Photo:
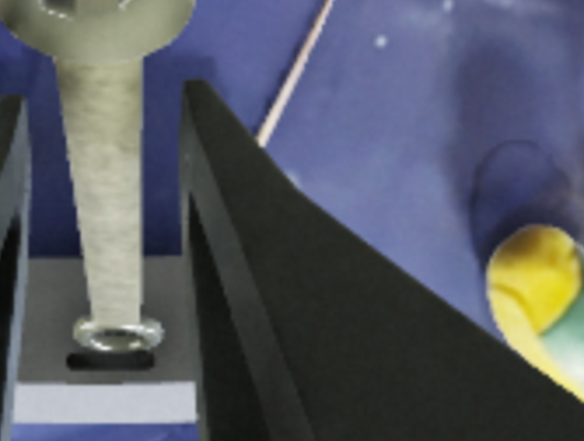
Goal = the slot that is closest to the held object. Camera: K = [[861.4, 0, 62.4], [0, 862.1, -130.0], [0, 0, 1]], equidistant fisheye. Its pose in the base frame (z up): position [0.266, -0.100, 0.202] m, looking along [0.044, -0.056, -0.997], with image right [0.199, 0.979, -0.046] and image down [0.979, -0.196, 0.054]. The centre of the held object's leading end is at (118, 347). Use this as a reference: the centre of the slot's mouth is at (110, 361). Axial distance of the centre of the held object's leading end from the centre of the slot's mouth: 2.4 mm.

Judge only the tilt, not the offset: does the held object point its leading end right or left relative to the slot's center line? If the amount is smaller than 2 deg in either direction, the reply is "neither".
neither
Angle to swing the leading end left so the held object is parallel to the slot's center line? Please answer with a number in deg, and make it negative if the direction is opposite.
1
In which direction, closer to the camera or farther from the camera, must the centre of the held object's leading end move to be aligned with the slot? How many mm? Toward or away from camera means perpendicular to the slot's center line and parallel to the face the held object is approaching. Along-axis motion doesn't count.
Closer, 2.2 mm
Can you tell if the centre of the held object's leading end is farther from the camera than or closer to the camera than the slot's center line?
Farther
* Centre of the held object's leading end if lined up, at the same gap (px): (110, 356)
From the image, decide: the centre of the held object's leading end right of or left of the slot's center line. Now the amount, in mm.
Right, 1.8 mm
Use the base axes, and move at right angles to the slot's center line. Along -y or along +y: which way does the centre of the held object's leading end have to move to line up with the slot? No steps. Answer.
-y
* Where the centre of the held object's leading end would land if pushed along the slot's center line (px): (118, 352)
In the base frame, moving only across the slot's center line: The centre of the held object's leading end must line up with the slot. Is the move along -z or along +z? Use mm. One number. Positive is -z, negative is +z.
-2.0
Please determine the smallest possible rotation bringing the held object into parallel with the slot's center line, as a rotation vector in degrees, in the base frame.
[-2, -9, -1]
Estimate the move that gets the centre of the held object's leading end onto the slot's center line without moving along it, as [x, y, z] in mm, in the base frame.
[0.7, -1.9, 2.0]
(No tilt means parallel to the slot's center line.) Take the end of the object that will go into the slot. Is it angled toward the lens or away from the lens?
Away from the lens
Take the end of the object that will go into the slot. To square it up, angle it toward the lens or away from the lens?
Toward the lens
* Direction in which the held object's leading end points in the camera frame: [0.08, 0.78, 0.62]
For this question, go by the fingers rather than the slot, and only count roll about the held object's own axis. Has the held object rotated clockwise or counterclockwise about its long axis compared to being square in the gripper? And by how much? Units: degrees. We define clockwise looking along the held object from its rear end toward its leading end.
Clockwise, 3 deg
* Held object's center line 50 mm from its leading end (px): (111, 248)
